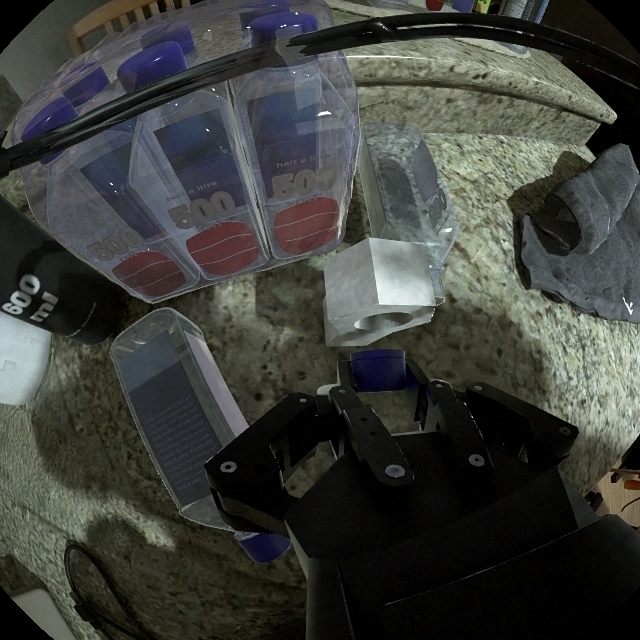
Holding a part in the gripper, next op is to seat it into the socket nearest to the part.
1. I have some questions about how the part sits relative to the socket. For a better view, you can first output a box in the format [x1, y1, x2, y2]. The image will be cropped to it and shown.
[310, 260, 460, 410]
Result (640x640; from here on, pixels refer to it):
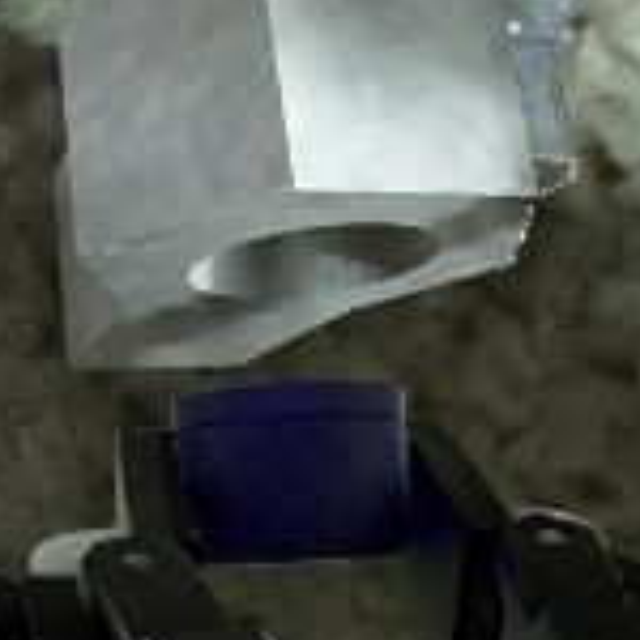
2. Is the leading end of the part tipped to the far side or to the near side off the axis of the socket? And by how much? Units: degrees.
1 degree to the near side
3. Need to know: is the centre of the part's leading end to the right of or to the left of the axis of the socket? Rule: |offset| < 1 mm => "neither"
Left
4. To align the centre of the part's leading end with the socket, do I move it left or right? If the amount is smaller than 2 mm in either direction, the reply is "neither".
Right
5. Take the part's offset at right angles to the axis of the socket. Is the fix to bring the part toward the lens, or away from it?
Toward the lens, 10.0 mm.
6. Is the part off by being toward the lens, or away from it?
Away from the lens, 10.0 mm.
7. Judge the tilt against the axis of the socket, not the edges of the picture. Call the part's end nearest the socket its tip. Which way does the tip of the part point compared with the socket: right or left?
Right
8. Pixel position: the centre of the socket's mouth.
[316, 263]
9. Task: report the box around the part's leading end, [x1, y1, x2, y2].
[170, 381, 403, 416]
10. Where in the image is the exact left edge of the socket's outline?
[189, 280]
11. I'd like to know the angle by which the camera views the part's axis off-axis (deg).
82
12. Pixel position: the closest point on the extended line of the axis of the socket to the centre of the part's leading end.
[331, 382]
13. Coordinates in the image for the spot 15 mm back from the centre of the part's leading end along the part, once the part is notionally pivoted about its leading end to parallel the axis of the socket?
[298, 511]
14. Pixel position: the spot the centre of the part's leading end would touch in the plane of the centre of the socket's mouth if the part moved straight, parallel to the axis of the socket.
[274, 288]
